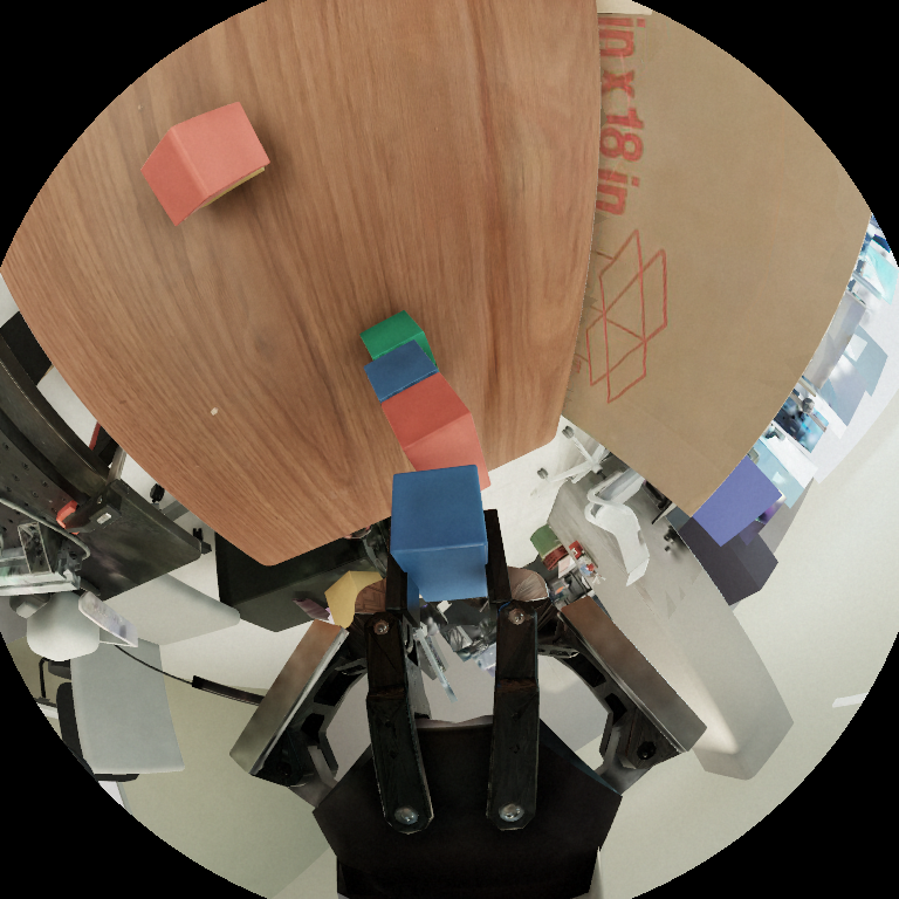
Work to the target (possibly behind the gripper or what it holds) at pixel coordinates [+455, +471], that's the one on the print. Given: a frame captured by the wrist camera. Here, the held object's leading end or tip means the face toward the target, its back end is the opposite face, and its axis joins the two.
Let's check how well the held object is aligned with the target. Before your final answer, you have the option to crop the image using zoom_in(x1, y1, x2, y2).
zoom_in(320, 350, 600, 630)
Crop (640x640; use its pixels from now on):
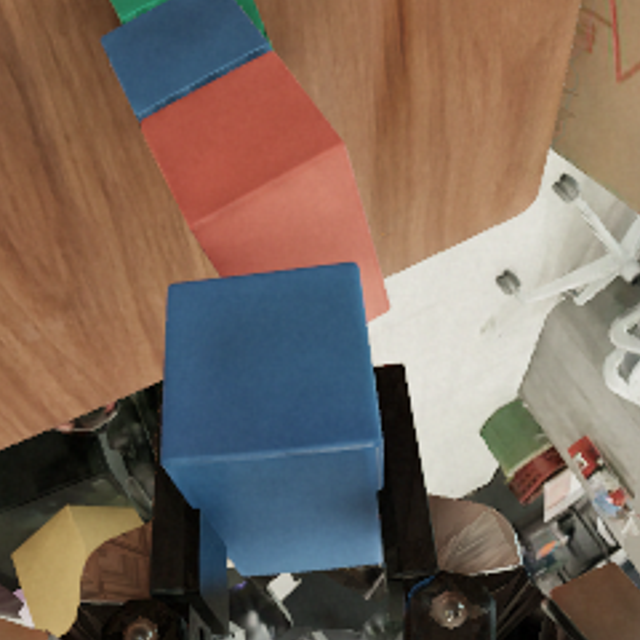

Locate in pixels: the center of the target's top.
(309, 277)

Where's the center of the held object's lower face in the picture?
(285, 369)

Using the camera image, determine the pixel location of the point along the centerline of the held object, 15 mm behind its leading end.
(291, 446)

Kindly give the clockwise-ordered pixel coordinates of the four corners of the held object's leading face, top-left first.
(165, 280), (358, 257), (370, 429), (236, 444)

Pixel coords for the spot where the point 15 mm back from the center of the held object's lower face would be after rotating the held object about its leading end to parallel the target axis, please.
(323, 438)

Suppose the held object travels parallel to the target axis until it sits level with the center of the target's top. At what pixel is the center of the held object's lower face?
(249, 302)

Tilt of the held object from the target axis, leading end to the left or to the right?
right

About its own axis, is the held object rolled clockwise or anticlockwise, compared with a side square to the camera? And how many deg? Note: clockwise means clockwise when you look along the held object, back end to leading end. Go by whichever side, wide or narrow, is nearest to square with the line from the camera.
5.1° anticlockwise

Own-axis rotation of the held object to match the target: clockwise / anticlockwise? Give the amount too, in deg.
8.5° anticlockwise

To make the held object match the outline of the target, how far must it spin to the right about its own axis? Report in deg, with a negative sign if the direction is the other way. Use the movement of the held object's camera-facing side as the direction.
-8.5

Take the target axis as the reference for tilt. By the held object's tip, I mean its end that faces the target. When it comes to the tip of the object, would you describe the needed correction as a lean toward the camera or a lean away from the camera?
Toward

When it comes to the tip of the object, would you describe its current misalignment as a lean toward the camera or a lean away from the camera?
Away
